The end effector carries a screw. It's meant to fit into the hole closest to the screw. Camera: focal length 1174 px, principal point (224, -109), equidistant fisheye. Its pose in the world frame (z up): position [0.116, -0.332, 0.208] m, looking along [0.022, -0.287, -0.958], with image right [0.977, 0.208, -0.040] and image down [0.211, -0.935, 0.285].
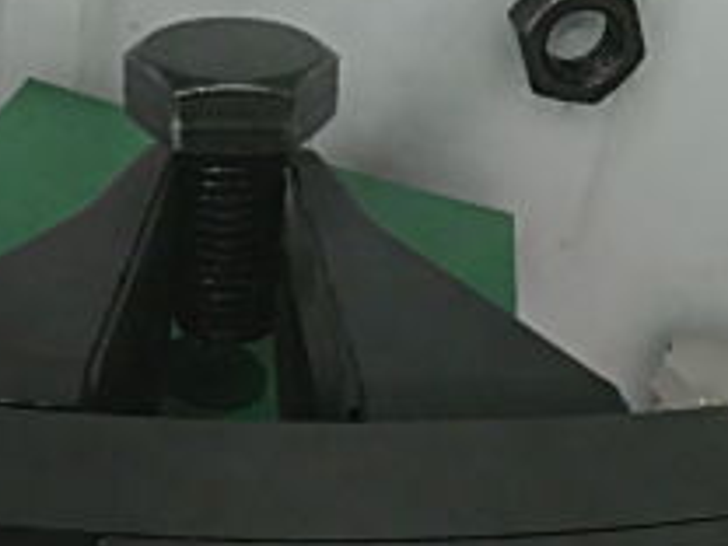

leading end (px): (229, 319)
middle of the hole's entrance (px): (210, 372)
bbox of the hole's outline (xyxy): [152, 334, 268, 411]
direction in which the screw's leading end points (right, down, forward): [-0.01, 0.97, 0.23]
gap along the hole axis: 12 mm
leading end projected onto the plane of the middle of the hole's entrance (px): (211, 382)
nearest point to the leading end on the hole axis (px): (228, 309)

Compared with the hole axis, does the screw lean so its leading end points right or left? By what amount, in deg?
right, 12°

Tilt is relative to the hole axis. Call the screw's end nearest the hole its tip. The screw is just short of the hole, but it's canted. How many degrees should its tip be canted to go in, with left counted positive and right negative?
+12°

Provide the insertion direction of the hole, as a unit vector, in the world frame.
[0.00, -1.00, 0.00]

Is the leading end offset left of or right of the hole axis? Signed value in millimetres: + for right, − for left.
0

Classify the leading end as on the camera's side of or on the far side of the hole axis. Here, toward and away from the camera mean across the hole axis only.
camera's side

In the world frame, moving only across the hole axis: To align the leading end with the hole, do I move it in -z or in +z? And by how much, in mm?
-z, 2 mm

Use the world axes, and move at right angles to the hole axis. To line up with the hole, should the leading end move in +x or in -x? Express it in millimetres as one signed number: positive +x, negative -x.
0
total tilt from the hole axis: 12°
